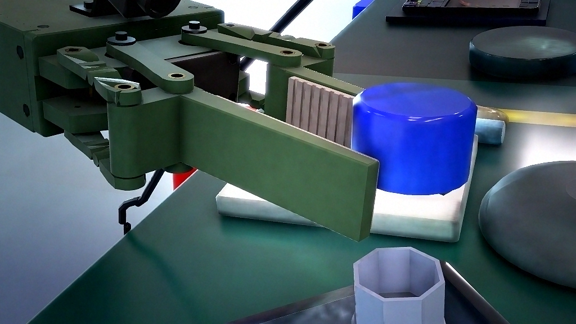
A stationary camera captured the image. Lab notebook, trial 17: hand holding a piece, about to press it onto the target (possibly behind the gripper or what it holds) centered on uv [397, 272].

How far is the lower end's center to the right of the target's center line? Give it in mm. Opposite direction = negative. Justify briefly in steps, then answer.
Lower end at x=408, y=169, target at x=397, y=272
Gap along the axis ≈ 33.0 mm
Pushed straight on, it lands at x=408, y=261
Its miss has a component of 11.4 px right
Scale that way ≈ 3.26 px/mm
Offset = 11.4 / 3.26 = 3.5 mm
Final answer: 3.5

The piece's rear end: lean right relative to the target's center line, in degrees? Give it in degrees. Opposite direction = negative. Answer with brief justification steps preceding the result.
Lower end at x=408, y=169
20 mm back along its center line: x=414, y=104
If it were straight, that would be at x=408, y=105
The difference has a component of 5.5 px right
At about 3.65 px/mm, that's 5.5 / 3.65 = 1.5 mm
Its rear end leans asin(1.5 / 20) = 4° that way, so its lower end points left
Final answer: 4

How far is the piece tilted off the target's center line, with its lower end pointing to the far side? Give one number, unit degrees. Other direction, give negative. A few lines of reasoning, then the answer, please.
If it were straight, the piece would be seen about 62° from end-on
It's seen about 66° from end-on
Its rear end leans 66 - 62 = 4° to the far side, so its lower end points to the near side
Final answer: -4

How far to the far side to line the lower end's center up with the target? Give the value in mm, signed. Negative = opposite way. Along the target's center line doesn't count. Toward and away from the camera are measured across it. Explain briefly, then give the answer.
Lower end at x=408, y=169, target at x=397, y=272
Gap along the axis ≈ 33.0 mm
Pushed straight on, it lands at x=408, y=261
Its miss has a component of 11.1 px to the far side
Scale that way ≈ 1.93 px/mm
Offset = 11.1 / 1.93 = 5.8 mm
Final answer: -5.8

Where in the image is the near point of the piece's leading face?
x=409, y=195

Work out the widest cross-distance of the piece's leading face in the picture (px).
119 px

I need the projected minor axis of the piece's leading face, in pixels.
47 px

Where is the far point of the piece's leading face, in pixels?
x=407, y=146

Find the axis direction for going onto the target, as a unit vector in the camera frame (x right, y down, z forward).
[0.08, 0.89, 0.46]

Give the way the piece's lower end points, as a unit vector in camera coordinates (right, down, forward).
[0.00, 0.92, 0.40]

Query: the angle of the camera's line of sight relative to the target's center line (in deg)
53°
